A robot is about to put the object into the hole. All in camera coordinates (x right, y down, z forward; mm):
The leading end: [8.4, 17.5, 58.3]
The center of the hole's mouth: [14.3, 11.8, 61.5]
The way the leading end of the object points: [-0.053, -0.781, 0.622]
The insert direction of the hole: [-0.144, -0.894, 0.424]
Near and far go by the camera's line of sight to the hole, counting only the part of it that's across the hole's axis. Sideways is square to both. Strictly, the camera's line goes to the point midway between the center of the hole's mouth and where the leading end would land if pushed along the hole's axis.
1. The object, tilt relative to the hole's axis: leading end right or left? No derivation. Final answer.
right
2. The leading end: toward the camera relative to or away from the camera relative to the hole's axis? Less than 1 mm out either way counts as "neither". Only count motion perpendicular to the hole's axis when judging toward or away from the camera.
toward
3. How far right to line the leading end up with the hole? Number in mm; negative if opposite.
6.5
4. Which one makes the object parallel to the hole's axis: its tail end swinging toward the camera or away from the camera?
away
